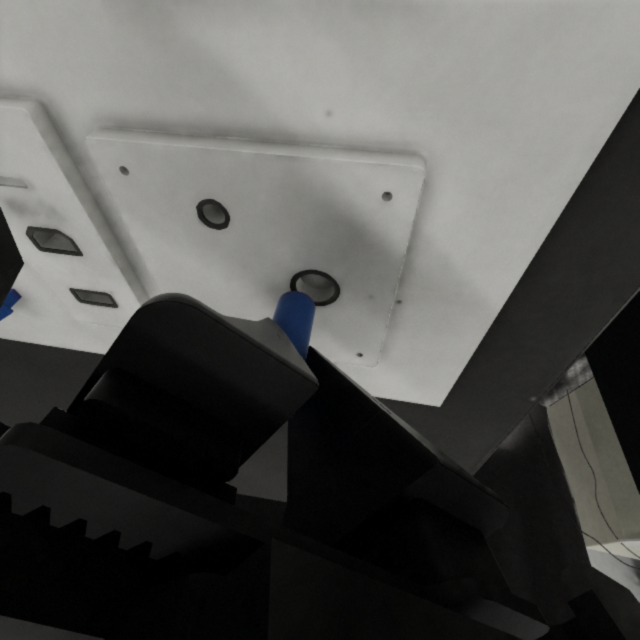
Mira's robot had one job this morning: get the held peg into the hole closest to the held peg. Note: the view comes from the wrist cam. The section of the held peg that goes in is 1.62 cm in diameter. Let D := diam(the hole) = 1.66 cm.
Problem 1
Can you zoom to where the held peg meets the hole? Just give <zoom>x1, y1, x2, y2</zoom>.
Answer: <zoom>240, 250, 370, 380</zoom>
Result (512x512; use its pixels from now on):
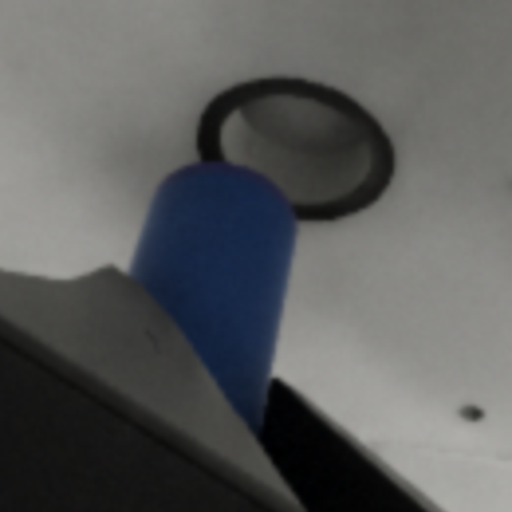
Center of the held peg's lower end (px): (224, 220)
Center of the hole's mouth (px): (295, 153)
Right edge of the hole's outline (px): (369, 173)
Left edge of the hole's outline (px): (219, 132)
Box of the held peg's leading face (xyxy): [150, 158, 298, 277]
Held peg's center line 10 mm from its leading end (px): (207, 280)
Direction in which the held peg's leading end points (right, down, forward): [0.11, -0.64, 0.76]
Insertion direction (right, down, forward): [0.17, -0.76, 0.63]
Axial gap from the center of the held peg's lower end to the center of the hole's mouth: 8 mm
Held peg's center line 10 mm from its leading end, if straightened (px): (203, 291)
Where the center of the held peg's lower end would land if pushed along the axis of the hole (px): (239, 164)
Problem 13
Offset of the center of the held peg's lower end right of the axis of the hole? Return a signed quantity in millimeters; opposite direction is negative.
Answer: -6
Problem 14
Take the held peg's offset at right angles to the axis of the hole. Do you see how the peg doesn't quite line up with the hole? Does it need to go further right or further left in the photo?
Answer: It needs to go further right.
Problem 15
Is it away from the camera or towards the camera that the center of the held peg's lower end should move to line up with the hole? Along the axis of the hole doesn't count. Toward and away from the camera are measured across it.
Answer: Towards
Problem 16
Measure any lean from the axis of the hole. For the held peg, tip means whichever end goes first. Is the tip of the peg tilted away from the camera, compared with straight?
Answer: Yes
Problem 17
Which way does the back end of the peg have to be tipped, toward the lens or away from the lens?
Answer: Away from the lens
